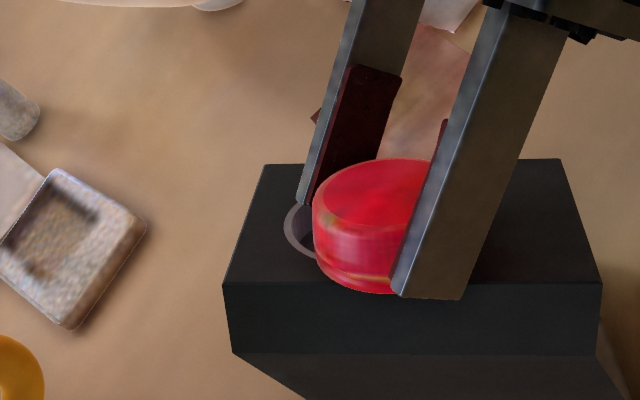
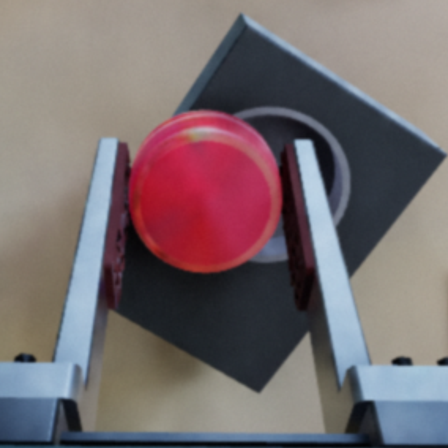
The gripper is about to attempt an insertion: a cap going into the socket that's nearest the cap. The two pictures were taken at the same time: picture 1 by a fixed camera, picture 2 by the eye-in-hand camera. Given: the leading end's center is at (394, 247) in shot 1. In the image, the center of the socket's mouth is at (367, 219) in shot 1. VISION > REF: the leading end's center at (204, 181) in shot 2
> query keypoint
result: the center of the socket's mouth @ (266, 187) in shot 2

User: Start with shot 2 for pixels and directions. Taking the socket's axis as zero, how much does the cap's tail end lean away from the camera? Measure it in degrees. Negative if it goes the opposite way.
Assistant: -3
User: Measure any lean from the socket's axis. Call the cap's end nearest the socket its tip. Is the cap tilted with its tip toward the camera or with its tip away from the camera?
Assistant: It's tilted 3° with its tip away from the camera.
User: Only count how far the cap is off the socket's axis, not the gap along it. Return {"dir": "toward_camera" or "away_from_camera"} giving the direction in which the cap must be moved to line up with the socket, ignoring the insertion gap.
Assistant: {"dir": "away_from_camera"}
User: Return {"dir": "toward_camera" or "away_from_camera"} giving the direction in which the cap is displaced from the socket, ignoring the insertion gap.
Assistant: {"dir": "toward_camera"}
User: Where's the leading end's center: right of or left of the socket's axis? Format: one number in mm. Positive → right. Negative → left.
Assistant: -17
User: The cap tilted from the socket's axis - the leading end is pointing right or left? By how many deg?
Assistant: left, 1°
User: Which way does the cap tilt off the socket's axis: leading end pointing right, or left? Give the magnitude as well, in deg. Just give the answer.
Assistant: left, 1°
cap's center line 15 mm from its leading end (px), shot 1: (389, 197)
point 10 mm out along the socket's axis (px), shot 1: (365, 188)
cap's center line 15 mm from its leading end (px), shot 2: (205, 201)
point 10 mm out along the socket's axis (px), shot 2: (271, 202)
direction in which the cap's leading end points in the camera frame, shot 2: [0.01, -0.19, 0.98]
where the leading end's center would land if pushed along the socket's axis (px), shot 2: (204, 179)
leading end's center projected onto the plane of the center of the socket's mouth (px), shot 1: (394, 250)
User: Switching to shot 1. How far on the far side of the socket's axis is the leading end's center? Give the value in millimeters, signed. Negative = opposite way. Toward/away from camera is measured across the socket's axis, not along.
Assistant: -16
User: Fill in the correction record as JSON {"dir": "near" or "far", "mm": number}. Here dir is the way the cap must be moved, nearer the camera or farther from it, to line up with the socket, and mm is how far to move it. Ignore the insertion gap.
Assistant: {"dir": "far", "mm": 16}
